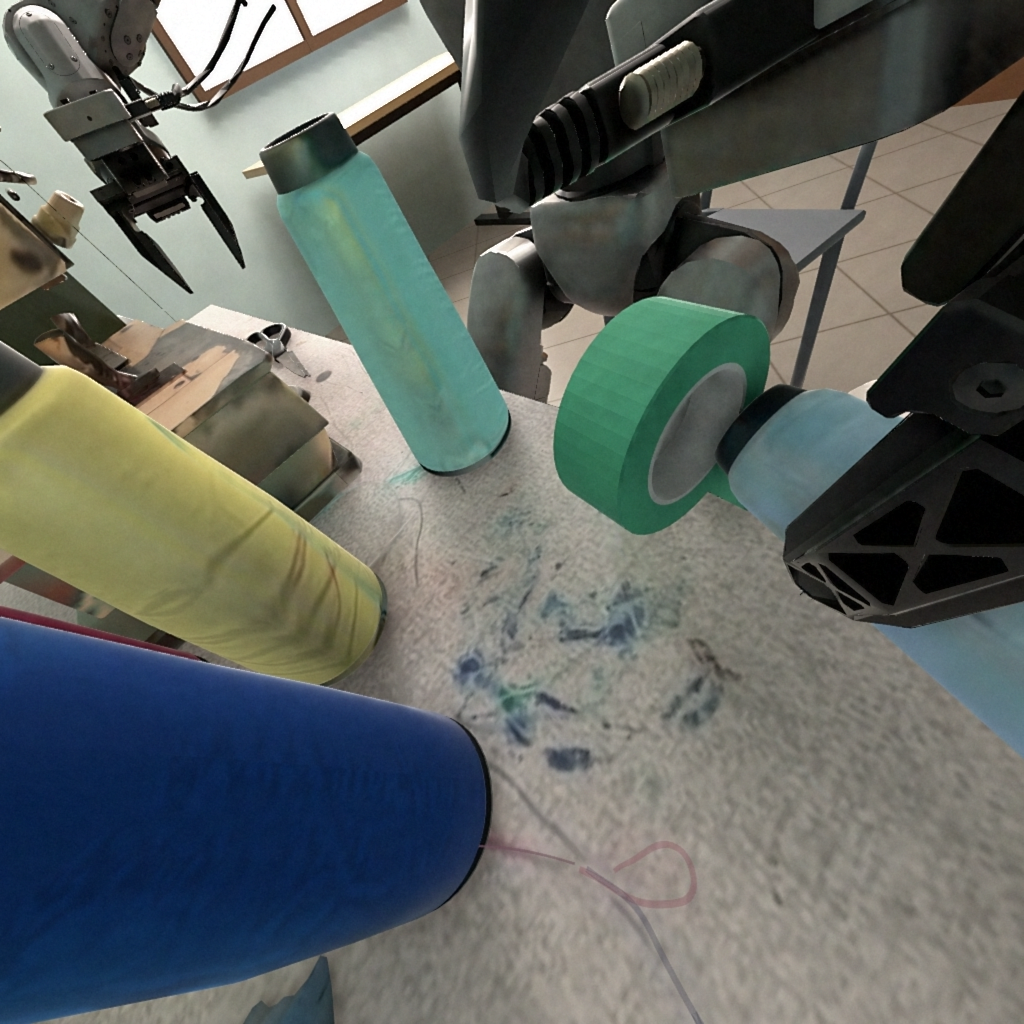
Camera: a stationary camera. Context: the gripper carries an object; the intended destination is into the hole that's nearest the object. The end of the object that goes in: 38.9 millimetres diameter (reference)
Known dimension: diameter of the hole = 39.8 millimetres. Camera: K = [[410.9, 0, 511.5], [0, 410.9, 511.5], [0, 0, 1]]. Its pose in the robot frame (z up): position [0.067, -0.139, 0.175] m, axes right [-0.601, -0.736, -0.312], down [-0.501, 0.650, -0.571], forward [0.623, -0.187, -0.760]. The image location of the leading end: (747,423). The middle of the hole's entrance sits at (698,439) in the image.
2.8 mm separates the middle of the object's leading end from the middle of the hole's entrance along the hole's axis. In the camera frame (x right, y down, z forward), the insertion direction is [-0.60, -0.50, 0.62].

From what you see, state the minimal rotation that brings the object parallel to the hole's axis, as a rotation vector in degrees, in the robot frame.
[0, 11, 6]
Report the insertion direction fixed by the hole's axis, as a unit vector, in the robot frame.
[1.00, 0.00, 0.00]
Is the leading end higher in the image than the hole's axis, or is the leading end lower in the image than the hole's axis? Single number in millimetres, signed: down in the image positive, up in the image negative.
-9.2
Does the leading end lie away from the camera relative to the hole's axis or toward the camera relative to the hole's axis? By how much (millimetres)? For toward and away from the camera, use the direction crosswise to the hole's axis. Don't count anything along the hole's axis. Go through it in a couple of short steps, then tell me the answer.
Leading end at (747,423), hole at (698,439)
Gap along the axis ≈ 2.8 mm
Pushed straight in, it lands at (738,420)
Its miss has a component of 25.5 px away from the camera
Scale that way ≈ 1.31 px/mm
Offset = 25.5 / 1.31 = 19.5 mm
So: Away, 19.5 mm
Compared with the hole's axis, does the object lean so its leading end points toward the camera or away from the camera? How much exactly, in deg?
Toward, 4°
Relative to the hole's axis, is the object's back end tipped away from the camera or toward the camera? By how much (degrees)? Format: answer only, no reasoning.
Away, 4°
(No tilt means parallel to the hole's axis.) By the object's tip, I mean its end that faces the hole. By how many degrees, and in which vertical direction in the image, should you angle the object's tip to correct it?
12° down
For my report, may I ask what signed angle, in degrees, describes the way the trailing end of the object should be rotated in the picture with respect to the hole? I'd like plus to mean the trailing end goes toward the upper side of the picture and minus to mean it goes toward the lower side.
+12°
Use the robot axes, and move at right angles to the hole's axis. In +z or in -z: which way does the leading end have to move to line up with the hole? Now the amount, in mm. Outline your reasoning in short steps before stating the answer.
Move down in the image ≈ 9.2 mm, along [0.00, 0.76, -0.65]
Move away from the camera ≈ -19.5 mm, along [0.00, -0.65, -0.76]
z: 9.2 × -0.65 + -19.5 × -0.76 = 8.8 mm
So: +z, 8.8 mm
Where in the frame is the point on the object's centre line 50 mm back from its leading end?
(917,536)
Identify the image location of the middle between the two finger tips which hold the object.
(861,538)
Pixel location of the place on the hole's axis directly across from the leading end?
(707,443)
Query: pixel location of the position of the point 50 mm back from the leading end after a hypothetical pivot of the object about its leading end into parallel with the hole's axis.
(953,502)
